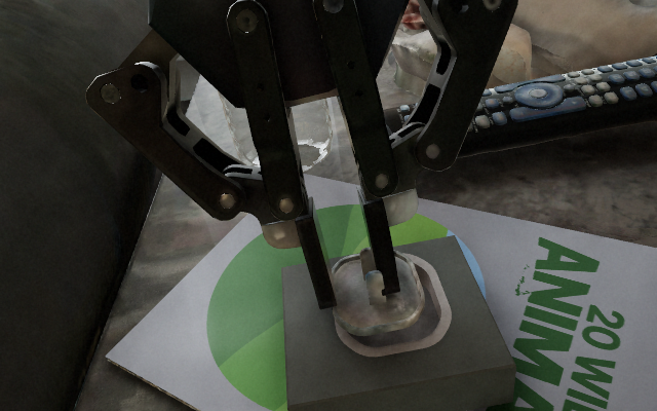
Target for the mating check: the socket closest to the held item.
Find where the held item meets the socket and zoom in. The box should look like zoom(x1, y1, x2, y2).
zoom(280, 171, 520, 411)
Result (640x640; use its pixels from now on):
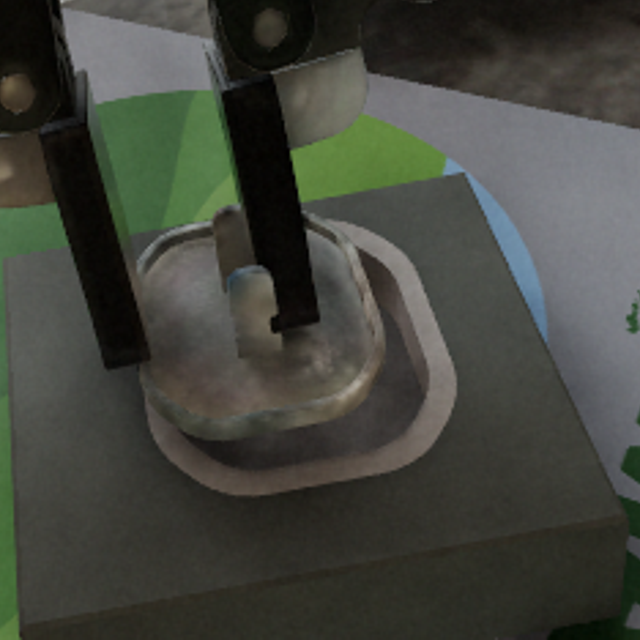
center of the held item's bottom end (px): (253, 324)
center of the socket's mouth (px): (287, 344)
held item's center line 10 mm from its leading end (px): (245, 274)
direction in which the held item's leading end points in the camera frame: [0.16, 0.79, 0.59]
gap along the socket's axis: 7.0 mm
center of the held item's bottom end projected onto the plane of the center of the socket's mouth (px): (257, 357)
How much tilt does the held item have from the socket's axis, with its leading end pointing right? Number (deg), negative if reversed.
1
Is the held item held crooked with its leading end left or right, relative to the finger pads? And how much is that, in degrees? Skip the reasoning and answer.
2° left
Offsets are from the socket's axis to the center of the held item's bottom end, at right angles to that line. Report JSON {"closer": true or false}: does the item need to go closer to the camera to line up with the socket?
{"closer": false}
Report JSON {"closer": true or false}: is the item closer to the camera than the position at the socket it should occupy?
{"closer": true}
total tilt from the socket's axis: 1°
